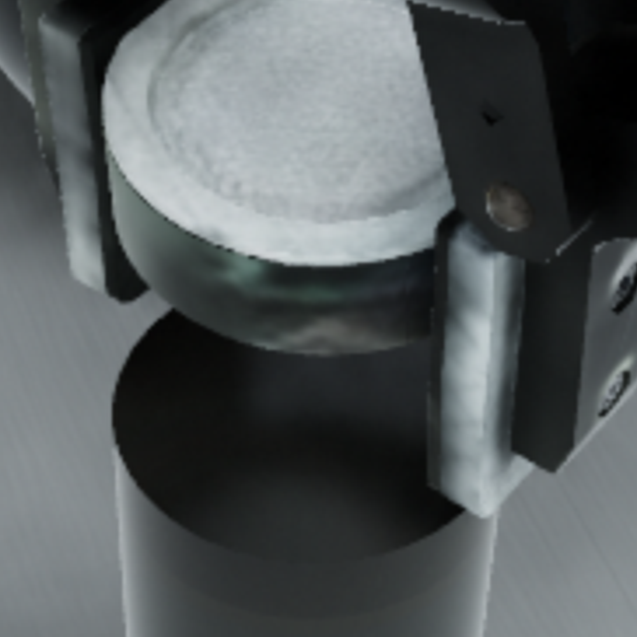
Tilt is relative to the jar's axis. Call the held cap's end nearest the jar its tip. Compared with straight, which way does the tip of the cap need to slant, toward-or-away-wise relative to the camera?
Toward the camera

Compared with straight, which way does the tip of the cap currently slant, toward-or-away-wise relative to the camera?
Away from the camera

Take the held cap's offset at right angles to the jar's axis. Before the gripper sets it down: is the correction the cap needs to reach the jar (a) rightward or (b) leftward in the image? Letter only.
b

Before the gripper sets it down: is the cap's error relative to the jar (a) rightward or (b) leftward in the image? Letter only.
a

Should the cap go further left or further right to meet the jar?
left

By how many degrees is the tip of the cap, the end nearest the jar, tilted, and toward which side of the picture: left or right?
2° to the right

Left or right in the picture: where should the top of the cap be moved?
Right

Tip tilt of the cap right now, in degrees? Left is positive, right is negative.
-2°

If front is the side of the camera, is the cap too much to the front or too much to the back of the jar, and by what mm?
Too much to the back, 4 mm.

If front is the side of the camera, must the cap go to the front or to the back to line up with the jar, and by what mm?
To the front, 4 mm.

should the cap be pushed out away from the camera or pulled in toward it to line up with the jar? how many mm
pulled in toward the camera, 4 mm
